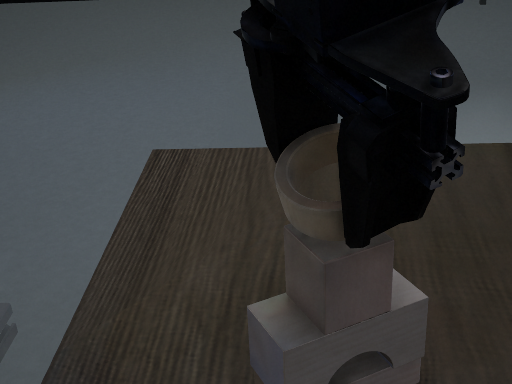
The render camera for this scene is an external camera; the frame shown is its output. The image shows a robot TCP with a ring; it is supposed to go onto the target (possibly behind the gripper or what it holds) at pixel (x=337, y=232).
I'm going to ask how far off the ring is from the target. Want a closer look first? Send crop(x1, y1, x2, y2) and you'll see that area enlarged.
crop(210, 70, 450, 310)
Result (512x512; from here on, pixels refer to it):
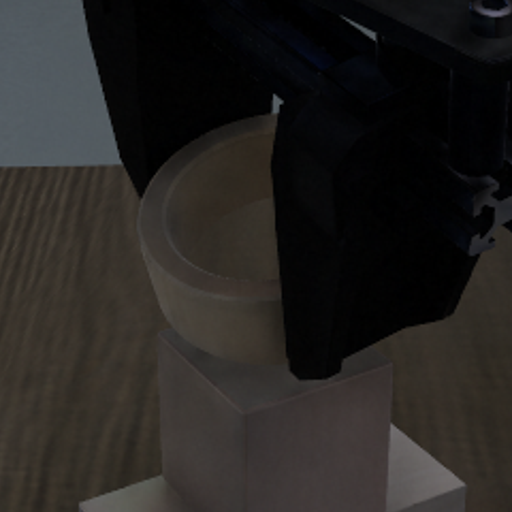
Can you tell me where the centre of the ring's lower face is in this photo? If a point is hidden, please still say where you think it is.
(283, 265)
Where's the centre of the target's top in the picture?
(272, 345)
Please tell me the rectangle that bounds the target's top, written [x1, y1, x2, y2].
[153, 286, 398, 413]
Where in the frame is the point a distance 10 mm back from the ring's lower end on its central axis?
(273, 221)
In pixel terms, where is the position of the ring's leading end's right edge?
(415, 250)
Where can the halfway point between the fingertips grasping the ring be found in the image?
(277, 255)
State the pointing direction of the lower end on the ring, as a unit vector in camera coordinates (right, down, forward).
[0.24, 0.68, 0.69]
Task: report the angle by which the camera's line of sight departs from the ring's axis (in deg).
44
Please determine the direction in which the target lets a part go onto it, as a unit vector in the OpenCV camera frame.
[0.05, 0.88, 0.47]
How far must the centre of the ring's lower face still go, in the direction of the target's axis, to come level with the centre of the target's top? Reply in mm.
15.7 mm
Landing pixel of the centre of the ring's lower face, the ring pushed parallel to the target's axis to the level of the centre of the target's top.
(282, 349)
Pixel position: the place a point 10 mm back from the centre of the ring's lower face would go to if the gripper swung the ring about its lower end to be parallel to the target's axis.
(283, 208)
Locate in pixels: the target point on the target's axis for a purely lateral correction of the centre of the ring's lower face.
(272, 261)
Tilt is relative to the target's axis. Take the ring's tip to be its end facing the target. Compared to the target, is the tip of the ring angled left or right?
Right.
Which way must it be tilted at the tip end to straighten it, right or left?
left
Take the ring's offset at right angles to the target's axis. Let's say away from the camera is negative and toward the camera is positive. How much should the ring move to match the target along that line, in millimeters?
-1.2 mm
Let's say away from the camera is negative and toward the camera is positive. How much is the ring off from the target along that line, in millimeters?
+1.2 mm
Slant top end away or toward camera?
away
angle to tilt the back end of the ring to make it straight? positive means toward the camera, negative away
-18°
